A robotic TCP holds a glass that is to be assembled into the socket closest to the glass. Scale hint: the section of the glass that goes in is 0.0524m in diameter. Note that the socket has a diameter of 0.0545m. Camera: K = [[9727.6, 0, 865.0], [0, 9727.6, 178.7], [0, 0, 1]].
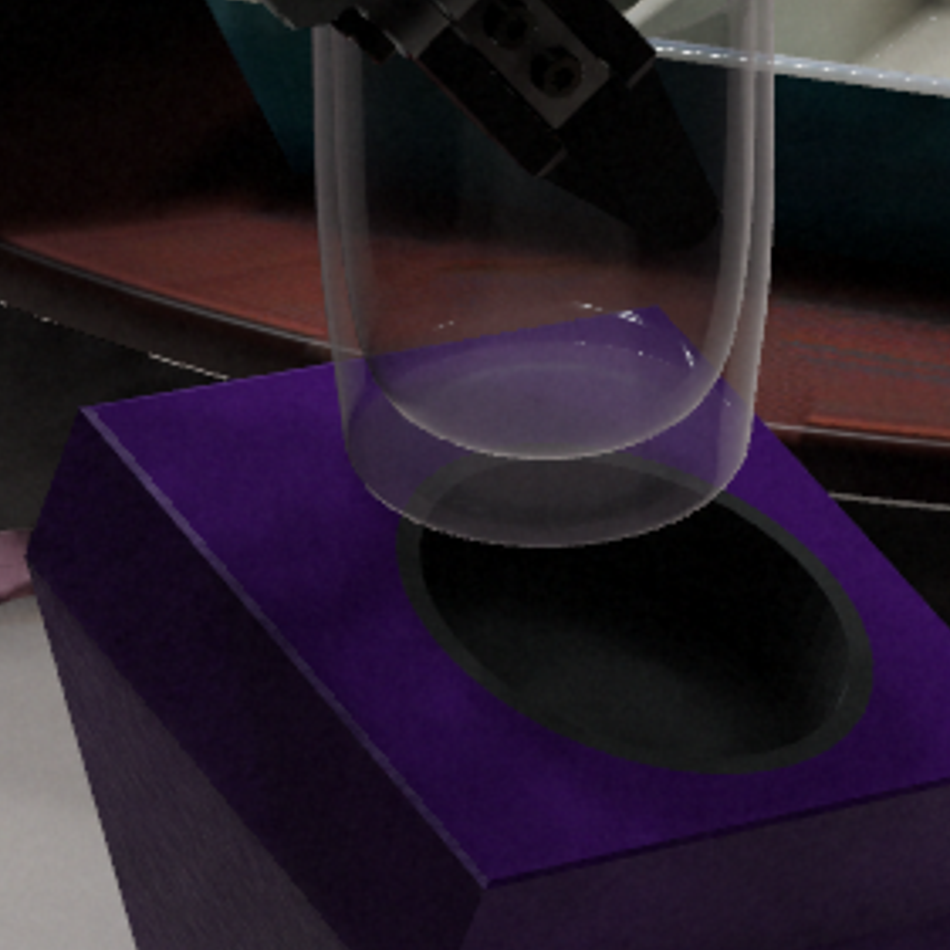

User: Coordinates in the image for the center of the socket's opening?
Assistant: (636, 605)
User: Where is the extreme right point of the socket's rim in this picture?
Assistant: (846, 691)
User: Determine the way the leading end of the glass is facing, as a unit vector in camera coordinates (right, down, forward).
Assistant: [-0.01, 0.86, 0.50]
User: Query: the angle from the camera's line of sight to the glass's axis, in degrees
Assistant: 58.3
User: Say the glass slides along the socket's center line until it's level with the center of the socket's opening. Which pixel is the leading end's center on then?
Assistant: (527, 492)
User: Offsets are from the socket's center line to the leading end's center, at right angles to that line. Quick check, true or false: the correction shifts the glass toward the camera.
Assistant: True
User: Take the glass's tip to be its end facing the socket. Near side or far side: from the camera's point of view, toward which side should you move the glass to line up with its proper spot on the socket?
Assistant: Near side
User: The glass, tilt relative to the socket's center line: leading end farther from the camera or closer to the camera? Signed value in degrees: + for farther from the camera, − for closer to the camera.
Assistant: -0.5
